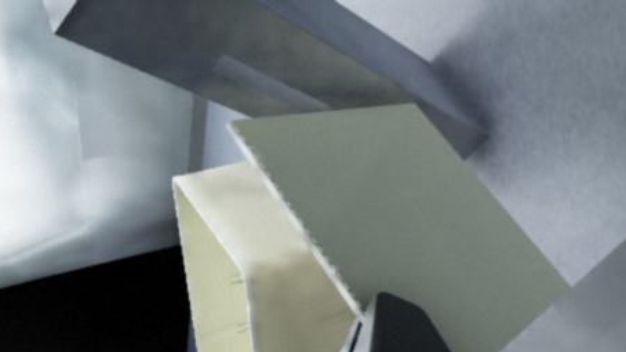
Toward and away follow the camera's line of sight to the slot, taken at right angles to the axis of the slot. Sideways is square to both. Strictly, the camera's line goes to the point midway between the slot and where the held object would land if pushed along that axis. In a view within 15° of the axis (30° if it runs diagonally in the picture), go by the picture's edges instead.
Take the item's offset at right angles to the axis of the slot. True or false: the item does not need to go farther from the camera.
False
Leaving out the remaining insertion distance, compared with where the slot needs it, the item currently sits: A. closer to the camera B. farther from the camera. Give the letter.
A
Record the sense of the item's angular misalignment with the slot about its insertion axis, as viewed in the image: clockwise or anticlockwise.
anticlockwise
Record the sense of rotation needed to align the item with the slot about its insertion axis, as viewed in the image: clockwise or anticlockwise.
clockwise
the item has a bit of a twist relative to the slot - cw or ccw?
ccw
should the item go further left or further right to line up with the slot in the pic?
further left
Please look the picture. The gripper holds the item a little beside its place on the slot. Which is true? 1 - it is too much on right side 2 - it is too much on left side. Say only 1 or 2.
1
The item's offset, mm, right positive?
3.0 mm
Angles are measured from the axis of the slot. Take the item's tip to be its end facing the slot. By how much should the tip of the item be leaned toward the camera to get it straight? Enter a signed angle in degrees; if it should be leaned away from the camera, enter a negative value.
-11.6°
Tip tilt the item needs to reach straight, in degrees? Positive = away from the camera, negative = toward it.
+11.6°
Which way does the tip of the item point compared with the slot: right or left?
Left
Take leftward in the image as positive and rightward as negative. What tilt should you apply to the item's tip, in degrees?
-5.0°
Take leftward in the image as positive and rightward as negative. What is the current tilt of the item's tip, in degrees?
5.0°
